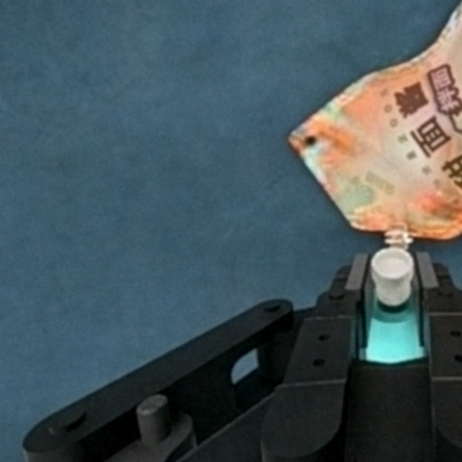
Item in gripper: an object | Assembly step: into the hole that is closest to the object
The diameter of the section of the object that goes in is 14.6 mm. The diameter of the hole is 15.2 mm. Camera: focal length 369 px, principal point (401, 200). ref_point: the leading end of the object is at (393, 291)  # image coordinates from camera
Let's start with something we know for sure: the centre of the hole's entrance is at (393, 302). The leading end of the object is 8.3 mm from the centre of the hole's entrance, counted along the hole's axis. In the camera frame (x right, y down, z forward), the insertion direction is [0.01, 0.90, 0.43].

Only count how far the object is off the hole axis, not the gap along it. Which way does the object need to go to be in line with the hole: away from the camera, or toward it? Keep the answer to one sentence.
It needs to go away from the camera.
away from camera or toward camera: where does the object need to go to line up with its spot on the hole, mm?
away from camera, 3.1 mm
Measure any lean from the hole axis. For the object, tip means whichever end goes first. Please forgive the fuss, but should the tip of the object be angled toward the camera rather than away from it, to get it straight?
Yes
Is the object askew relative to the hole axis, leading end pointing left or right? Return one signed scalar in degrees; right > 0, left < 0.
0
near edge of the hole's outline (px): (393, 313)
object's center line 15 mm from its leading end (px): (392, 269)
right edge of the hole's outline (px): (410, 301)
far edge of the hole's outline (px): (393, 291)
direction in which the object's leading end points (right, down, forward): [0.01, 0.78, 0.62]
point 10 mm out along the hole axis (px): (393, 284)
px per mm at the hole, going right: 2.2
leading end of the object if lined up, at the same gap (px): (393, 287)
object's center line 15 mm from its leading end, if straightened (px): (392, 263)
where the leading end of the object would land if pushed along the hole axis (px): (393, 306)
